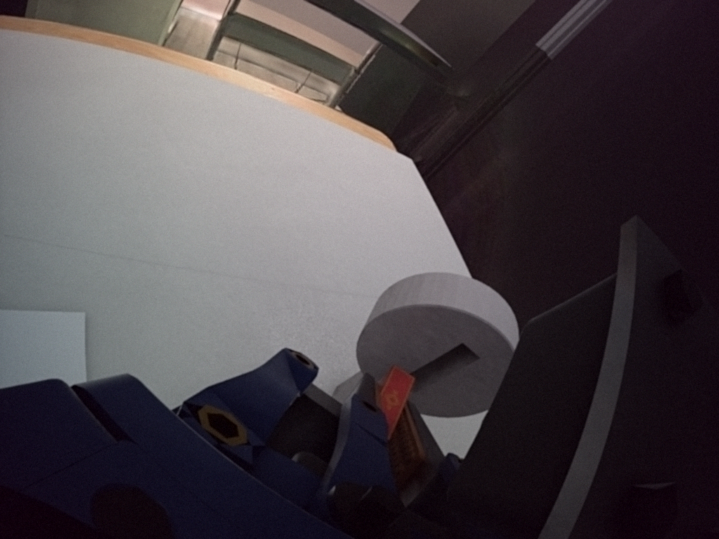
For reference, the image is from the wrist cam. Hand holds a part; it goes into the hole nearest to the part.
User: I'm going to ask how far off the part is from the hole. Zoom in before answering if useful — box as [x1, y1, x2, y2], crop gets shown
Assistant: [270, 260, 540, 530]
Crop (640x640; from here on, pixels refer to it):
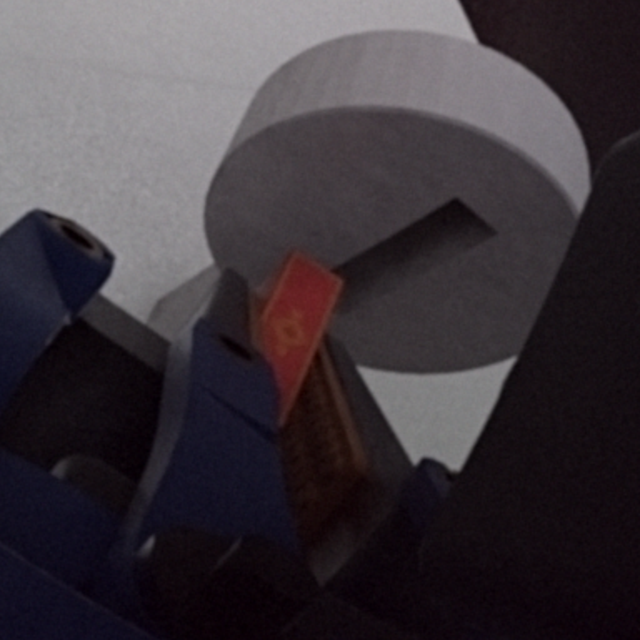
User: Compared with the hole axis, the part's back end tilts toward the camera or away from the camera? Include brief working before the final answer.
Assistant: If it were straight, the part would be seen about 56° from end-on
It's seen about 51° from end-on
Its back end leans 56 - 51 = 5° toward the camera, so its leading end points away from the camera
Answer: toward
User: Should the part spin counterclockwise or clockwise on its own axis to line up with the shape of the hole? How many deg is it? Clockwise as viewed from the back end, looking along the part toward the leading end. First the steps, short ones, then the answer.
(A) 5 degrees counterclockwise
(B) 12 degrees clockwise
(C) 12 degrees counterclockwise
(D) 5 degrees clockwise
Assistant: Across its leading end, its midline runs from (237, 309) to (283, 338)
Matched to the hole, that would run from (240, 306) to (280, 341)
So it's rolled about 12° counterclockwise
Answer: B
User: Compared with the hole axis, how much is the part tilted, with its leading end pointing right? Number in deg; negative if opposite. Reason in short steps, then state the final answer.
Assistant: Leading end at (260, 324)
10 mm back along its center line: (241, 362)
If it were straight, that would be at (244, 366)
The difference has a component of 3.7 px left
At about 5.64 px/mm, that's 3.7 / 5.64 = 0.7 mm
Its back end leans asin(0.7 / 10) = 4° that way, so its leading end points right
Answer: 4
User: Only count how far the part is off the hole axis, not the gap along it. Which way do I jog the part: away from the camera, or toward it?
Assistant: toward
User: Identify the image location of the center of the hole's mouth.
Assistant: (390, 264)
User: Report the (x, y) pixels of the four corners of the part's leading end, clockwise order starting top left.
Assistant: (293, 247), (345, 280), (233, 384), (191, 357)
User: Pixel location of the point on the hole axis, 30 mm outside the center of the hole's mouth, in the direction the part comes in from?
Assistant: (356, 394)
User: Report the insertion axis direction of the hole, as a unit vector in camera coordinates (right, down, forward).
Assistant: [0.33, -0.52, 0.79]
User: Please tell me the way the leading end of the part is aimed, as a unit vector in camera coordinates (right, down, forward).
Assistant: [0.38, -0.43, 0.82]
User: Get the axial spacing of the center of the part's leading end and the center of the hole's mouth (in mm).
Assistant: 17.0 mm
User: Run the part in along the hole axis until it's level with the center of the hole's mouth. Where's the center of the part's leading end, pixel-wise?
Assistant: (285, 258)
